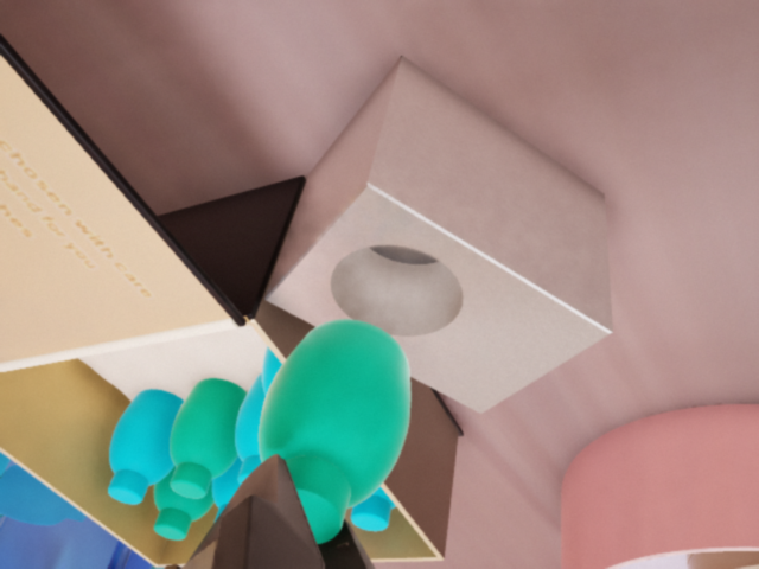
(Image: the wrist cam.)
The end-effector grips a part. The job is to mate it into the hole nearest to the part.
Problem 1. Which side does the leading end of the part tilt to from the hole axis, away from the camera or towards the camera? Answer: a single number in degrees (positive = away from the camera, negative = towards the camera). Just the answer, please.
15
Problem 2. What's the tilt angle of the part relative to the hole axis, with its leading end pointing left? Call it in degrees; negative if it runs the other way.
-3
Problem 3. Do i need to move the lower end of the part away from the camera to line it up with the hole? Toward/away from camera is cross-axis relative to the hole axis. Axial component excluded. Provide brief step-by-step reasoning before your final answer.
Leading end at x=354, y=363, hole at x=396, y=293
Gap along the axis ≈ 23.4 mm
Pushed straight in, it lands at x=373, y=280
Its miss has a component of 8.0 px towards the camera
Scale that way ≈ 2.94 px/mm
Offset = 8.0 / 2.94 = 2.7 mm
Answer: Yes
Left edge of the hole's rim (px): x=330, y=279
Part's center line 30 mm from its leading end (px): x=318, y=468
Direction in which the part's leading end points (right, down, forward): [0.18, -0.51, 0.84]
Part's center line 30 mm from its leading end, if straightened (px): x=323, y=497
